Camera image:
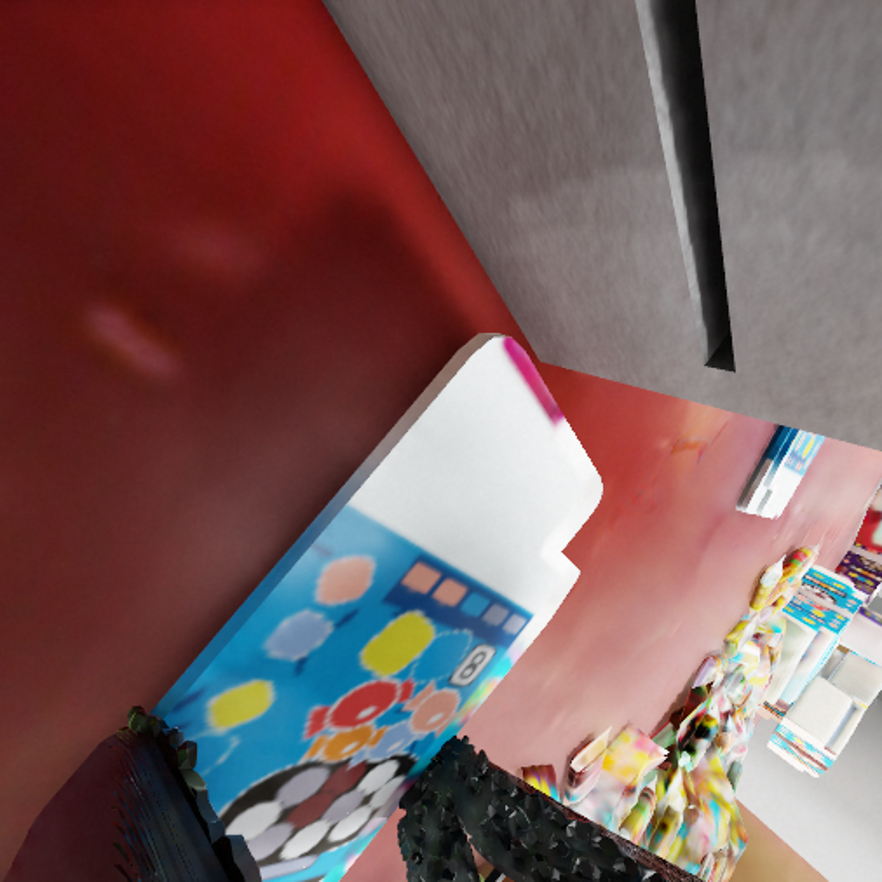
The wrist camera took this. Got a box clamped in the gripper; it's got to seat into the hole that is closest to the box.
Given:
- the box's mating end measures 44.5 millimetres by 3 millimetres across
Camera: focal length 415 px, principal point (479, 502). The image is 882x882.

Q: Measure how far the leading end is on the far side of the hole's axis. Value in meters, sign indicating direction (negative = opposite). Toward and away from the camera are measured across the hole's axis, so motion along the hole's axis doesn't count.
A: +0.0266
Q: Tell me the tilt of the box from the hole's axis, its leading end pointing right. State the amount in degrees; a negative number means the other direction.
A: +2
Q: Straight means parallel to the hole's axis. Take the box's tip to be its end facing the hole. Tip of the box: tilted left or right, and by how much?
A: Right by 2°
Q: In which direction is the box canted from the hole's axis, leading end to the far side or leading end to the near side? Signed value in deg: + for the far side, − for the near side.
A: -1
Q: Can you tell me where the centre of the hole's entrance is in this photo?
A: (695, 210)
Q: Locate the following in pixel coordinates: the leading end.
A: (563, 421)
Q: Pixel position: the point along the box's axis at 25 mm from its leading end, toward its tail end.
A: (463, 543)
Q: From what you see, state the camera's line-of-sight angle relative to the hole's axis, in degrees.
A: 46
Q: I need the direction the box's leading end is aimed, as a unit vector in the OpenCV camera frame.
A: [0.64, -0.77, 0.03]
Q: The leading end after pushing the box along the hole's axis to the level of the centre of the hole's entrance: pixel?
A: (621, 344)
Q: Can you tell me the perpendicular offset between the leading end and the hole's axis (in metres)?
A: 0.0267
